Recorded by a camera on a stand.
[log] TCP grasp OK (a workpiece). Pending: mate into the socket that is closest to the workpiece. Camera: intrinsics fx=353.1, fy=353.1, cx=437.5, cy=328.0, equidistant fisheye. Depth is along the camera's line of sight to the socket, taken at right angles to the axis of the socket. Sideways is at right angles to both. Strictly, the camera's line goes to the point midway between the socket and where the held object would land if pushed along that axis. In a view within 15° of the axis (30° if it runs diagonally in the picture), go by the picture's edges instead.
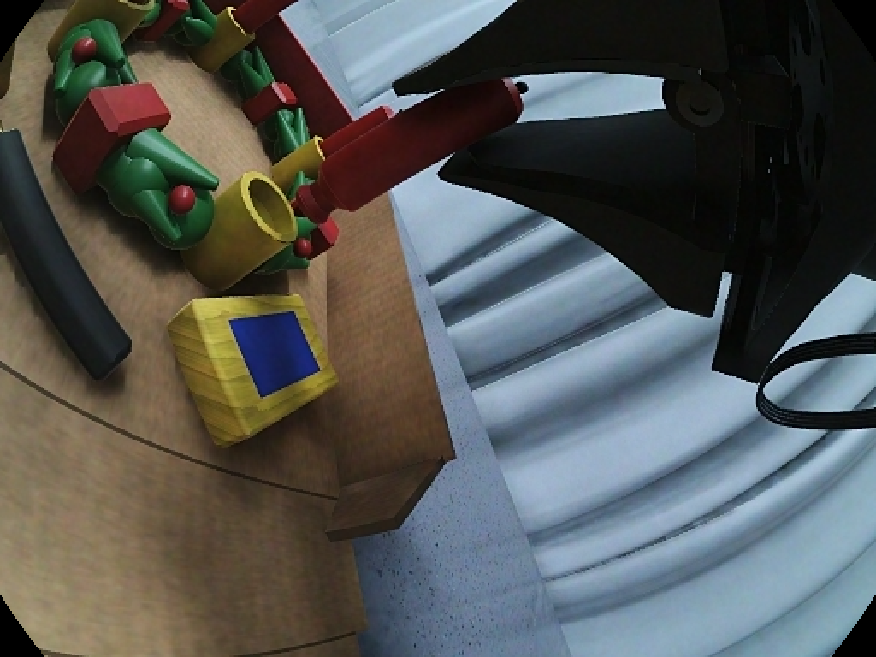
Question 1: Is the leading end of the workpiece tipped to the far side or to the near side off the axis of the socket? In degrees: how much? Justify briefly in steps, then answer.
If it were straight, the workpiece would be seen about 69° from end-on
It's seen about 72° from end-on
Its rear end leans 72 - 69 = 3° to the far side, so its leading end points to the near side
=> near side, 3°
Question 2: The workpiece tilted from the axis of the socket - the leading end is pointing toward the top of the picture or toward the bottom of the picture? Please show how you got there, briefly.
Leading end at (307, 208)
50 mm back along its center line: (473, 109)
If it were straight, that would be at (478, 114)
The difference has a component of 6.4 px toward the top of the picture
At about 3.87 px/mm, that's 6.4 / 3.87 = 1.7 mm
Its rear end leans asin(1.7 / 50) = 2° that way, so its leading end points toward the bottom of the picture
=> down
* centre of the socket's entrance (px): (271, 205)
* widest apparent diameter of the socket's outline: 65 px
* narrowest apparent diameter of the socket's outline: 29 px
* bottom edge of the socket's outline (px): (289, 232)
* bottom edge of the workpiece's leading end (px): (319, 226)
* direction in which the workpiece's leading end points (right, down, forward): [-0.87, 0.47, 0.17]
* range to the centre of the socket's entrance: 10.2 cm
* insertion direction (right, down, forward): [-0.89, 0.41, 0.20]
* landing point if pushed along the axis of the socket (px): (282, 225)
